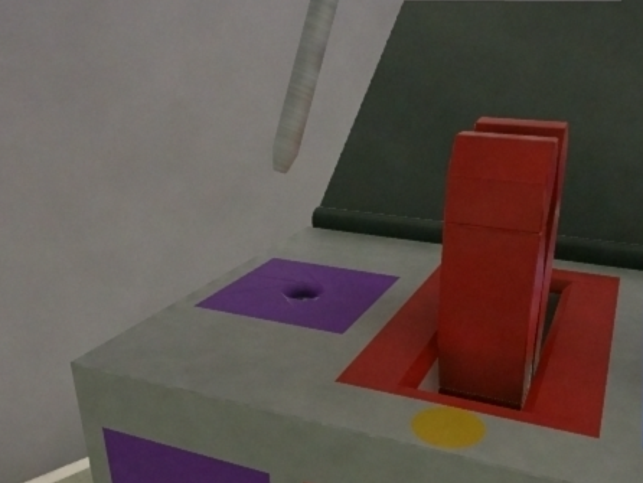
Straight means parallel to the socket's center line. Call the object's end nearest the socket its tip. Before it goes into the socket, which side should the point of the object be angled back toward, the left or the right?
It should be angled back toward the right.
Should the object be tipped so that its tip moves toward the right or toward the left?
Its tip should move toward the right.
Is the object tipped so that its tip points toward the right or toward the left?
Its tip points toward the left.
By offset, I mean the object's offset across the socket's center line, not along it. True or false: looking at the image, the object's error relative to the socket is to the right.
False
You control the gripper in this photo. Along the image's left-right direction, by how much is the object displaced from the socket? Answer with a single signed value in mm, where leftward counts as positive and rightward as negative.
+4 mm
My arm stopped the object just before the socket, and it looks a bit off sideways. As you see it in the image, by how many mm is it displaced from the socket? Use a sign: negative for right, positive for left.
+4 mm
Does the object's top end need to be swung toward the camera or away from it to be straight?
The top end needs to be swung toward the camera.
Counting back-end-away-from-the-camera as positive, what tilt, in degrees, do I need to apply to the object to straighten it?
-11 degrees
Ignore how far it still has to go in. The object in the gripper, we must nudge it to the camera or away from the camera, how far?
Away from the camera, 9 mm.
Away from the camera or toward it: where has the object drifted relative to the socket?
Toward it
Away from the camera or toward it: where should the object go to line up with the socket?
Away from it
